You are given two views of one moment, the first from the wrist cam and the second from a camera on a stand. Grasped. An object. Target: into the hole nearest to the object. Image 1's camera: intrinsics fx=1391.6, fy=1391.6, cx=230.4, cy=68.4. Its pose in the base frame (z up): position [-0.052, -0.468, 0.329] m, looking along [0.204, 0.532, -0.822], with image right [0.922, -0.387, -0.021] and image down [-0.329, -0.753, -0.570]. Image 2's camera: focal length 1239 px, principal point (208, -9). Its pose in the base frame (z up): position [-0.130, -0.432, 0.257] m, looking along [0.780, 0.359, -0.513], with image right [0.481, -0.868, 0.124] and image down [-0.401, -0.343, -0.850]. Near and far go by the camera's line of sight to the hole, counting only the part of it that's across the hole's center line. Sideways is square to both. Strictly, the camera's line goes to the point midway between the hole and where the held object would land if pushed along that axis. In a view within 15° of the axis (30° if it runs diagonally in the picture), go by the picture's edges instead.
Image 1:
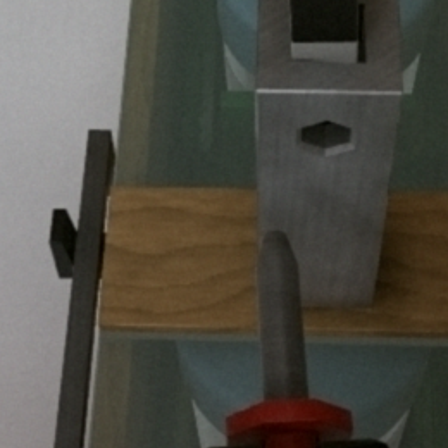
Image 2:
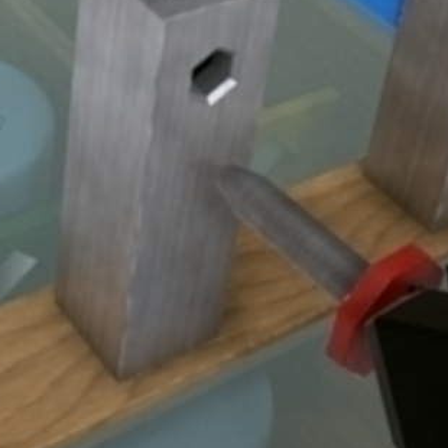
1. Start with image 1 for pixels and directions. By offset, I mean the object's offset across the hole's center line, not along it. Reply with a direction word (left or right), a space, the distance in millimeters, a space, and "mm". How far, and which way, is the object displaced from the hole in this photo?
left 7.2 mm

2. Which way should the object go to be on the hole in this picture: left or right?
right

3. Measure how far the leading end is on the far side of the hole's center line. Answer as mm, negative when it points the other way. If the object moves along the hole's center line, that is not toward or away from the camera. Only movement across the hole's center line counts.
4.8

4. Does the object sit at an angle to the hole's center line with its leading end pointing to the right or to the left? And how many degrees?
Left, 5°

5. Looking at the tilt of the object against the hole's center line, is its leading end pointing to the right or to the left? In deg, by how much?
Left, 5°
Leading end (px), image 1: (274, 234)
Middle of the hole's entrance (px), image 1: (326, 138)
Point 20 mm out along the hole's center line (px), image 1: (326, 265)
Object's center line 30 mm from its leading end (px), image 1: (289, 444)
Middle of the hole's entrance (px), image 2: (214, 76)
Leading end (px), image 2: (224, 173)
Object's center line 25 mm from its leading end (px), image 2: (364, 292)
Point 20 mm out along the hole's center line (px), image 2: (307, 158)
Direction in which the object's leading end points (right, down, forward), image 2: [-0.65, -0.47, 0.60]
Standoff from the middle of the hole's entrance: 12.9 mm
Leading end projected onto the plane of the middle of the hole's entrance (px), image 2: (168, 118)
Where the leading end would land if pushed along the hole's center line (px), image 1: (275, 155)

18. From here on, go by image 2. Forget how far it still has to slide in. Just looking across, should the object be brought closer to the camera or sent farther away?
farther away
